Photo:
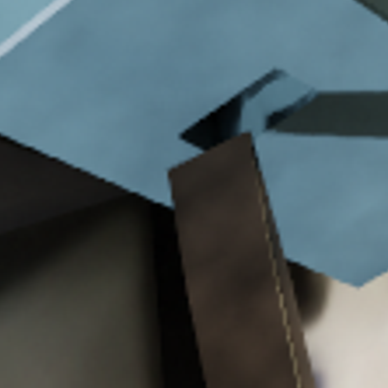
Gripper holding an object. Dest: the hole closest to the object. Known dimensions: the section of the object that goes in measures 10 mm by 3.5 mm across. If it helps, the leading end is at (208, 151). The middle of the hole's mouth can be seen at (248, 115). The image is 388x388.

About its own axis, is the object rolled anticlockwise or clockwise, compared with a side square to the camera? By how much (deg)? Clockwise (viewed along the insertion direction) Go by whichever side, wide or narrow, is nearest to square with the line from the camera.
anticlockwise, 23°
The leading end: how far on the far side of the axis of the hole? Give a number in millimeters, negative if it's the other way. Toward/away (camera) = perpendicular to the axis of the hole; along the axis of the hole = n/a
-3.1
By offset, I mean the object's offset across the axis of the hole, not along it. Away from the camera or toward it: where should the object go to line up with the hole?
Away from it
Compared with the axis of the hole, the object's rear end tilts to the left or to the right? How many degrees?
0°
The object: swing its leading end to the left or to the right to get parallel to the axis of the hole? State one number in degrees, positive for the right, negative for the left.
0
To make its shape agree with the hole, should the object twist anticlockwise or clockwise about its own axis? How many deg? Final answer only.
anticlockwise, 12°
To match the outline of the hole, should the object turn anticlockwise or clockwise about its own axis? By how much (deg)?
anticlockwise, 12°
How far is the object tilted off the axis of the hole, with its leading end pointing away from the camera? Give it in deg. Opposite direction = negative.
-1
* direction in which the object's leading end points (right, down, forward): [-0.20, -0.89, 0.40]
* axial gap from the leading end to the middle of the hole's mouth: 5.3 mm
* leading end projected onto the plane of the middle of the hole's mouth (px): (199, 109)
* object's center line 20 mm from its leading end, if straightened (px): (246, 319)
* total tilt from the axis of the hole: 1°
